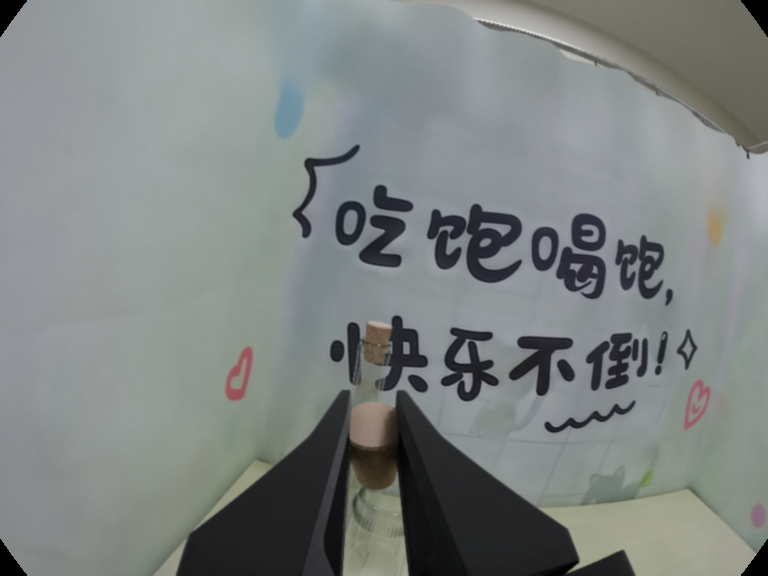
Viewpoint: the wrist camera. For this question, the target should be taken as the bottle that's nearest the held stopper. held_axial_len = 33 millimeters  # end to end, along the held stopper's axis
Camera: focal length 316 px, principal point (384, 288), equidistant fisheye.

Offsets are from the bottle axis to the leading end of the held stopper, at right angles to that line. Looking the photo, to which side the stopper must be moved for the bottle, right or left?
Right
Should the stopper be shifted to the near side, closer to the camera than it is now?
Yes
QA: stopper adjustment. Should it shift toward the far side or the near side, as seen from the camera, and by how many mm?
Near side, 1.5 mm
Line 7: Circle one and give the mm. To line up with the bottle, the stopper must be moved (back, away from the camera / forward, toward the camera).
Forward, toward the camera, 1.5 mm
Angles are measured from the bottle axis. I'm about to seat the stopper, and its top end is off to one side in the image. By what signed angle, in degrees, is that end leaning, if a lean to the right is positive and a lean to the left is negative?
-7°
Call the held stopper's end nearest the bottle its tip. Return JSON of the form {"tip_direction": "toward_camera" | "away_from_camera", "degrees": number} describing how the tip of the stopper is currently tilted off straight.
{"tip_direction": "away_from_camera", "degrees": 21}
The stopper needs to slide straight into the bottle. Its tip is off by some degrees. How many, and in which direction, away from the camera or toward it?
21 degrees, away from the camera.
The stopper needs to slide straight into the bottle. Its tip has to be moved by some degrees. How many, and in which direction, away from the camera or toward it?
21 degrees, toward the camera.
